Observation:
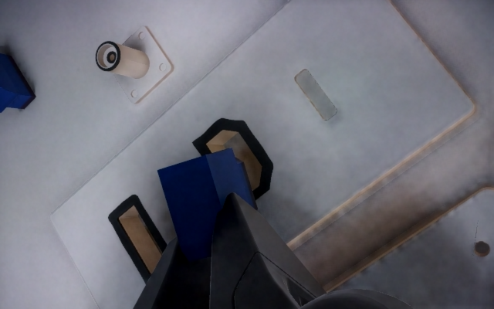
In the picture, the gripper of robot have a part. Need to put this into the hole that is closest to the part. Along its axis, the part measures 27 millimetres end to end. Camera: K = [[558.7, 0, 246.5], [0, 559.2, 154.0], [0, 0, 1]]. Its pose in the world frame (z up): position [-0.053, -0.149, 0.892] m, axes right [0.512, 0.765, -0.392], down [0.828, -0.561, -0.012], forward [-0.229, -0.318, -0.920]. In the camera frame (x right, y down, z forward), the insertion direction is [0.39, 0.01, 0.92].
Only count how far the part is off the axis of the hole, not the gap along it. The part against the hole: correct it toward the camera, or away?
away
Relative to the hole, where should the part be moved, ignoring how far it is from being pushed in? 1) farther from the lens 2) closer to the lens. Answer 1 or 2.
1
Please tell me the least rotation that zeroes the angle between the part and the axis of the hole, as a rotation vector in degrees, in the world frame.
[0, -8, 0]
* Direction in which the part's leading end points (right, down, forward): [0.32, -0.10, 0.94]
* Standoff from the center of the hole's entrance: 3.5 mm
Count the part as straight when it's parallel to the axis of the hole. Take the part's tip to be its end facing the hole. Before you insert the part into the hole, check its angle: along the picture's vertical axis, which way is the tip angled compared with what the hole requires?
Up
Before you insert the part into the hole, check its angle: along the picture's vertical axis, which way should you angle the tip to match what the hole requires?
Down
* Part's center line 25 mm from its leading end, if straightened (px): (189,194)
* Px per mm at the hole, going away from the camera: 3.5
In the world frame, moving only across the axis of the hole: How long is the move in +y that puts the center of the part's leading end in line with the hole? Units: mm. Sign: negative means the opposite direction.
+2.7
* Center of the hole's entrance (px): (236,160)
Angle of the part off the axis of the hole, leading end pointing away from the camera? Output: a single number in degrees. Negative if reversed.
+4.0
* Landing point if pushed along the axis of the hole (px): (242,188)
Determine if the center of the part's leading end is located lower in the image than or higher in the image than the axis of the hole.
Lower
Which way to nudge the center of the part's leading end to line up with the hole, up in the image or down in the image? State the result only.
Up
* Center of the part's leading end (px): (236,189)
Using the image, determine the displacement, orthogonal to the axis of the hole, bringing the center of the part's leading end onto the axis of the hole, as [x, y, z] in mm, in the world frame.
[-7.2, 2.7, 0.0]
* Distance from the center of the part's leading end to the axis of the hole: 7.7 mm
